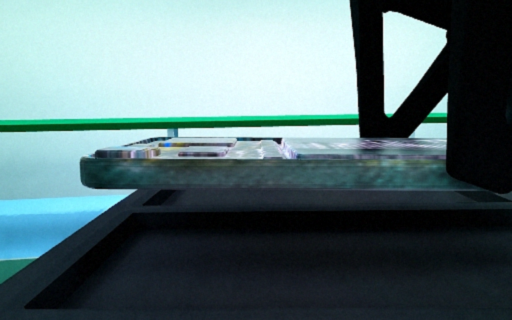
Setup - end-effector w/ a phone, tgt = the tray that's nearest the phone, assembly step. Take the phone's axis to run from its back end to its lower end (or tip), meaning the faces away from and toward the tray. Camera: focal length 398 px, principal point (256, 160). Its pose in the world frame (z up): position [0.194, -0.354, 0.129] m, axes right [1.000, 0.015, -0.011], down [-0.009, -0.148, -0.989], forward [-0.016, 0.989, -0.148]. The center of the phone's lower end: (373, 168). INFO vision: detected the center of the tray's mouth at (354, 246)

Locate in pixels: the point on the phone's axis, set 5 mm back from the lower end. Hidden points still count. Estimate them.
(374, 153)

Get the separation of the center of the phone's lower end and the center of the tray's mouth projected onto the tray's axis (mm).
26.6

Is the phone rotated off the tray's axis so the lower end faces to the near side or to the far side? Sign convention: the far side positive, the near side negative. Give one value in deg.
-1

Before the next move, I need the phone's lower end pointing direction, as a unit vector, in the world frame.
[-0.02, -0.02, -1.00]

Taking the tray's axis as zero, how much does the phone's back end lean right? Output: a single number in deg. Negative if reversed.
1

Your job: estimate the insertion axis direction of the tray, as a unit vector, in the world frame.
[0.00, 0.00, -1.00]

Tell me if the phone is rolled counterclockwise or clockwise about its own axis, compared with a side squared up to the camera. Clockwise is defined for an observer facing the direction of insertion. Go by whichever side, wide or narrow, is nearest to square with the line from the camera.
Counterclockwise

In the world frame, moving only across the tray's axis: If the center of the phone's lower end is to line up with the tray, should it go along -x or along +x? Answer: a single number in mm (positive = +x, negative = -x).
-5.7

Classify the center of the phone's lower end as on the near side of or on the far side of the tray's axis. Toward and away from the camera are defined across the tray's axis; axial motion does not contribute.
Far side

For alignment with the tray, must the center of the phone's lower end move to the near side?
Yes

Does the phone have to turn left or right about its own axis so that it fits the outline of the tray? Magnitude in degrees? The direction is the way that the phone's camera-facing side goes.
1° left

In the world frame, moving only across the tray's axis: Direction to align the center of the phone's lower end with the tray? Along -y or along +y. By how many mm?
0.3 mm -y

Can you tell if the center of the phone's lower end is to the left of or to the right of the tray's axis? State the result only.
Right
